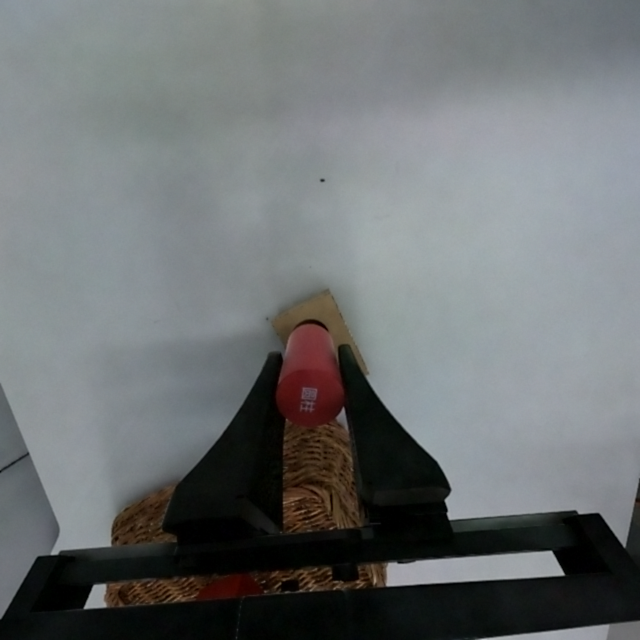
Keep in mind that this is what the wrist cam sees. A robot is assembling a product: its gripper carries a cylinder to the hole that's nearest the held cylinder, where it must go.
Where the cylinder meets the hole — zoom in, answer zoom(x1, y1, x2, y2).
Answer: zoom(230, 280, 380, 430)
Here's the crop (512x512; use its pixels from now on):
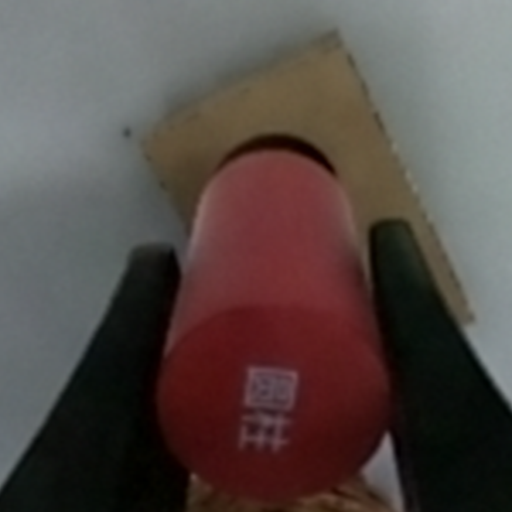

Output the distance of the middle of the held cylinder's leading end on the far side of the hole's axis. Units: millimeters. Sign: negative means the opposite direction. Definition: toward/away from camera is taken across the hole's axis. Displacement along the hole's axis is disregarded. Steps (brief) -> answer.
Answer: Leading end at (274, 220), hole at (275, 195)
Gap along the axis ≈ 35.9 mm
Pushed straight in, it lands at (281, 172)
Its miss has a component of 23.3 px closer to the camera
Scale that way ≈ 4.14 px/mm
Offset = 23.3 / 4.14 = 5.6 mm
Answer: -5.6

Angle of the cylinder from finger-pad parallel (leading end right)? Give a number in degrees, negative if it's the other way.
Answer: 0

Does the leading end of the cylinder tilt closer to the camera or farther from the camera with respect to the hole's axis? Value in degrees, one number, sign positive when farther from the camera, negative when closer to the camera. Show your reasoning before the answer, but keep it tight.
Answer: Leading end at (274, 220)
50 mm back along its center line: (265, 366)
If it were straight, that would be at (257, 338)
The difference has a component of 26.5 px farther from the camera
At about 6.97 px/mm, that's 26.5 / 6.97 = 3.8 mm
Its rear end leans asin(3.8 / 50) = 4° that way, so its leading end points closer to the camera
Answer: -4

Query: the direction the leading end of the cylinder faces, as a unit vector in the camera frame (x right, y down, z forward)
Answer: [-0.01, -0.29, 0.96]

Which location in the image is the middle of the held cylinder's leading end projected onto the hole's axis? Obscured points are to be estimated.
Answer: (266, 248)
